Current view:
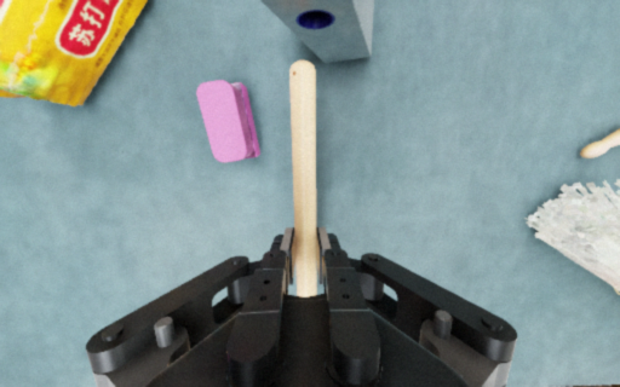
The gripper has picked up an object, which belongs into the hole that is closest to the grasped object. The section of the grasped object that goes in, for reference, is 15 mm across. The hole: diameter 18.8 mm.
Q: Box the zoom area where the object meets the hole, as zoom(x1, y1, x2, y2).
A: zoom(190, 0, 420, 230)
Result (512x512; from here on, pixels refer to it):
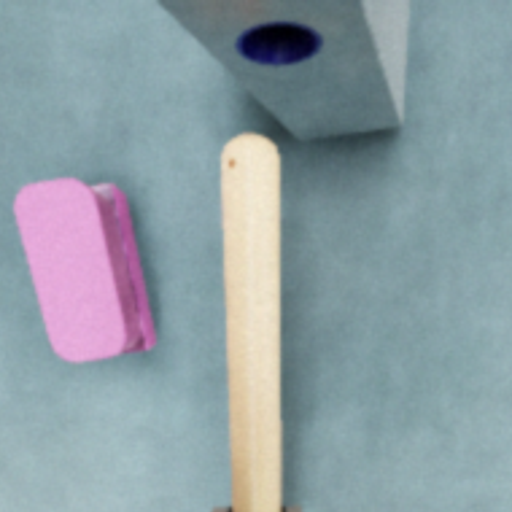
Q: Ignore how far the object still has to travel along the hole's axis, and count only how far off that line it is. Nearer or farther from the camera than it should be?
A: nearer
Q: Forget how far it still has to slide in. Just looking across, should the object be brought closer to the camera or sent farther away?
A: farther away
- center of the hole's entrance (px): (279, 45)
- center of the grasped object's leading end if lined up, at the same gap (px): (279, 139)
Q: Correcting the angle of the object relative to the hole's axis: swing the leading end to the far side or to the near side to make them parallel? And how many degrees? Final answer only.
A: 0 degrees
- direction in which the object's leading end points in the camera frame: [-0.01, -0.96, -0.27]
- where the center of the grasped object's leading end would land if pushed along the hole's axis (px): (247, 40)
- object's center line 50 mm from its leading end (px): (253, 336)
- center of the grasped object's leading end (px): (249, 136)
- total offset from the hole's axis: 8 mm
